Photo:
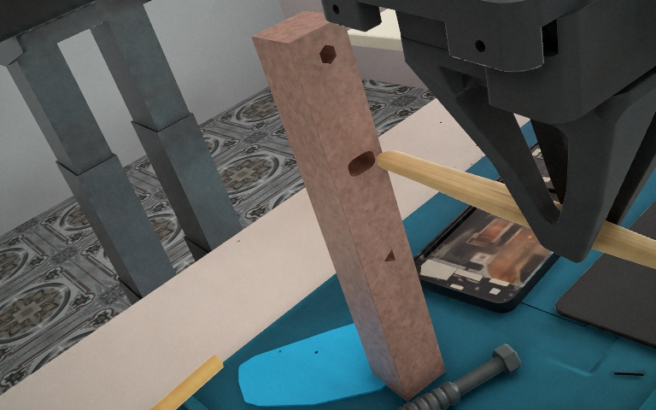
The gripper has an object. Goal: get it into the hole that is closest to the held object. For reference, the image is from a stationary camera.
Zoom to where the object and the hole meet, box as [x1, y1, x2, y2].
[300, 90, 410, 200]
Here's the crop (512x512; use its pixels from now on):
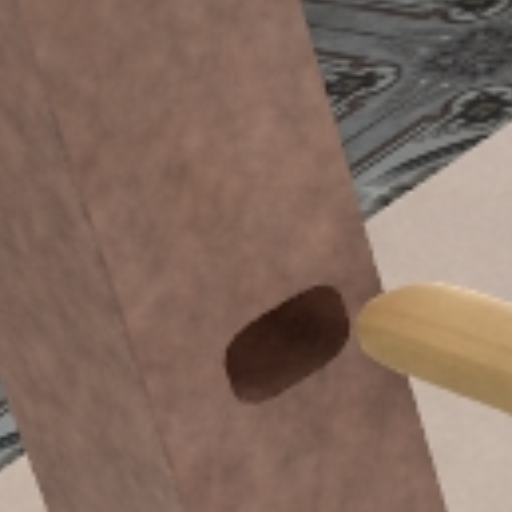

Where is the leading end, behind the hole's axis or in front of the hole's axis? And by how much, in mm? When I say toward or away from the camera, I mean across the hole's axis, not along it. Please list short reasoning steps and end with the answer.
Leading end at [376, 309], hole at [287, 344]
Gap along the axis ≈ 6.7 mm
Pushed straight in, it lands at [331, 293]
Its miss has a component of 22.5 px away from the viewer
Scale that way ≈ 8.81 px/mm
Offset = 22.5 / 8.81 = 2.6 mm
Answer: 2.6 mm behind

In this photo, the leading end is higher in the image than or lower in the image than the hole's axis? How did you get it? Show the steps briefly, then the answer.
Leading end at [376, 309], hole at [287, 344]
Gap along the axis ≈ 6.7 mm
Pushed straight in, it lands at [331, 293]
Its miss has a component of 63.2 px toward the top of the picture
Scale that way ≈ 11.34 px/mm
Offset = 63.2 / 11.34 = 5.6 mm
Answer: Higher
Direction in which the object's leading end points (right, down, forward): [-0.56, -0.27, 0.78]
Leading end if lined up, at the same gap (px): [332, 361]
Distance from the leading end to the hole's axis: 6.1 mm
